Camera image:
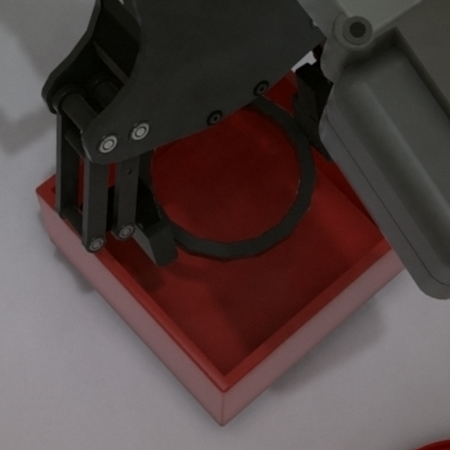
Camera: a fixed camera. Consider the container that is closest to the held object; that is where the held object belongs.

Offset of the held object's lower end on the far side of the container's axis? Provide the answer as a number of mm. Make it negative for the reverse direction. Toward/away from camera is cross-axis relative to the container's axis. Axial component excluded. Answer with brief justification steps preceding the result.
Leading end at [224, 176], container at [233, 198]
Gap along the axis ≈ 10.7 mm
Pushed straight in, it lands at [224, 189]
Its miss has a component of 9.0 px away from the camera
Scale that way ≈ 2.86 px/mm
Offset = 9.0 / 2.86 = 3.1 mm
Answer: 3.1
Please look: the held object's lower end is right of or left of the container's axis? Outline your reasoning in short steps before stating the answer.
Leading end at [224, 176], container at [233, 198]
Gap along the axis ≈ 10.7 mm
Pushed straight in, it lands at [224, 189]
Its miss has a component of 9.9 px left
Scale that way ≈ 3.1 px/mm
Offset = 9.9 / 3.1 = 3.2 mm
Answer: left
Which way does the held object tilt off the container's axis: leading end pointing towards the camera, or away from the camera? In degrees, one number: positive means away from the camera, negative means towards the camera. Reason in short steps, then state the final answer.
If it were straight, the held object would be seen about 23° from end-on
It's seen about 20° from end-on
Its top leans 23 - 20 = 3° towards the camera, so its leading end points away from the camera
Answer: 3
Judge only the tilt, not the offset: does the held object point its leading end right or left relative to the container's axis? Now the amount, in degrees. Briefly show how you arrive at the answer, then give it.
Leading end at [224, 176]
10 mm back along its center line: [226, 165]
If it were straight, that would be at [225, 163]
The difference has a component of 1.8 px right
At about 3.24 px/mm, that's 1.8 / 3.24 = 0.6 mm
Its top leans asin(0.6 / 10) = 3° that way, so its leading end points left
Answer: left, 3°
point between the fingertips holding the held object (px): [240, 196]
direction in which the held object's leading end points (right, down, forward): [-0.03, 0.28, 0.96]
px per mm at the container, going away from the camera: 2.9
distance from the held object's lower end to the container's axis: 4.5 mm
